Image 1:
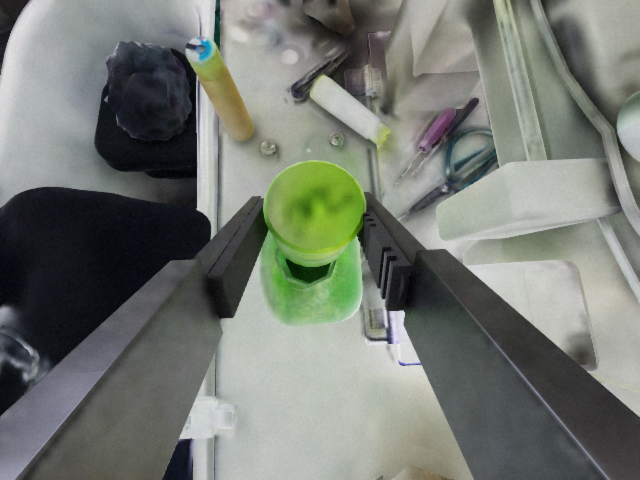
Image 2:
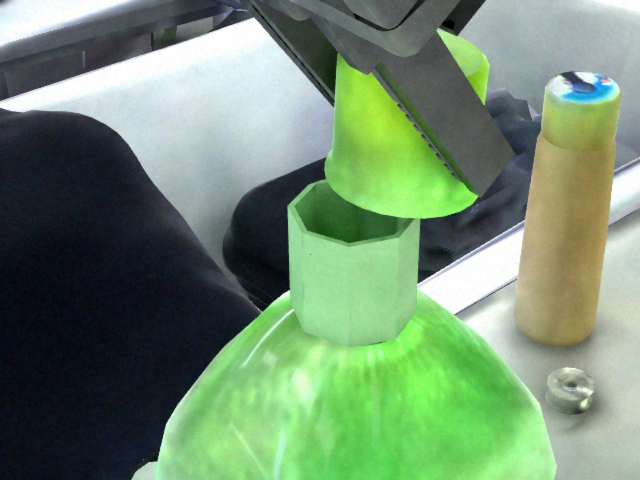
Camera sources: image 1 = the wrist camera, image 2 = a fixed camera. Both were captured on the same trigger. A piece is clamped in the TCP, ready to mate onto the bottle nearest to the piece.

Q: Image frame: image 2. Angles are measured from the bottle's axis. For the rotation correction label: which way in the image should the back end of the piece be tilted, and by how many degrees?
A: Left, 3°
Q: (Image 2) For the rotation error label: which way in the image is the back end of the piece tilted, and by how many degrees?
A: Right, 3°
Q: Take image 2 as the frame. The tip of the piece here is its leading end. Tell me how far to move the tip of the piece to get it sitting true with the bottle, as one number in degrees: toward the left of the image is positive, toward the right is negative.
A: -3°
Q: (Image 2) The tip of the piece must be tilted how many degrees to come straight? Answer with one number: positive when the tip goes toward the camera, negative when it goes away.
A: -3°
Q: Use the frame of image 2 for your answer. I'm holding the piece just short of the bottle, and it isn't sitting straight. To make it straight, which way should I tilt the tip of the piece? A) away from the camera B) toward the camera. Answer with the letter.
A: A
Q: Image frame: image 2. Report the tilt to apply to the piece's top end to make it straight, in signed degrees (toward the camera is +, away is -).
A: +3°
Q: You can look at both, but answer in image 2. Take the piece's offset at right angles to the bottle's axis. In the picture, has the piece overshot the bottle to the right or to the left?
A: It has overshot to the right.
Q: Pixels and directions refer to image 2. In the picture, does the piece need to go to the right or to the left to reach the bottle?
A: It needs to go to the left.
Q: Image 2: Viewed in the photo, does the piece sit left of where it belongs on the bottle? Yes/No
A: No
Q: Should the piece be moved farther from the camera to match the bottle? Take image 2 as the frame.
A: No
